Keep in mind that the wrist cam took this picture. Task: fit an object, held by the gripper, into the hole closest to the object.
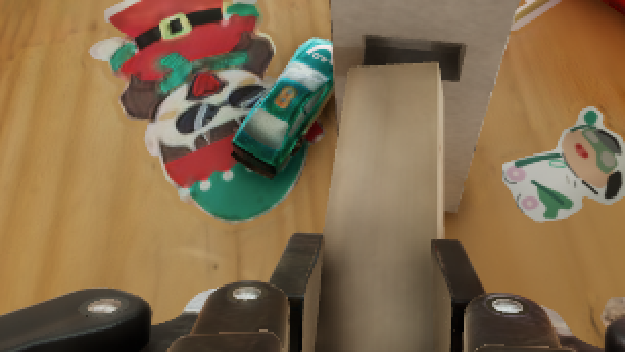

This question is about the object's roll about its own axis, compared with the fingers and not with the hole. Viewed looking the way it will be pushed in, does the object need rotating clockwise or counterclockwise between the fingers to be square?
clockwise
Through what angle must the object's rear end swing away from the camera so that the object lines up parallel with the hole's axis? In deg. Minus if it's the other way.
9
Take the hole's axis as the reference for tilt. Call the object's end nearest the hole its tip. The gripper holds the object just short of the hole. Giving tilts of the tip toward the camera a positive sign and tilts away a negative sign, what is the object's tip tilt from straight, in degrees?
-9°
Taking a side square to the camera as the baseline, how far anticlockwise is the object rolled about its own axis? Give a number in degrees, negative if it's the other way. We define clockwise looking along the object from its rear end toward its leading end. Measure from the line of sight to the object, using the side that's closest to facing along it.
11
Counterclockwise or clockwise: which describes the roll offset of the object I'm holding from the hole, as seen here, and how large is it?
Counterclockwise, 11°.
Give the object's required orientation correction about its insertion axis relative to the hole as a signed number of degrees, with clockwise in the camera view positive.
11°
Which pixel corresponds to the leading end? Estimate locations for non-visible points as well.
(396, 81)
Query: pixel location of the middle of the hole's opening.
(411, 58)
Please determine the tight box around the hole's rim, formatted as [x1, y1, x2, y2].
[360, 33, 467, 81]
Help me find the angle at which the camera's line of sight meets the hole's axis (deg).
55°
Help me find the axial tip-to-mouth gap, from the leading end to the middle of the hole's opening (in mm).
8 mm
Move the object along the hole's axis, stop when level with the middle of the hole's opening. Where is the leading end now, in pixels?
(399, 57)
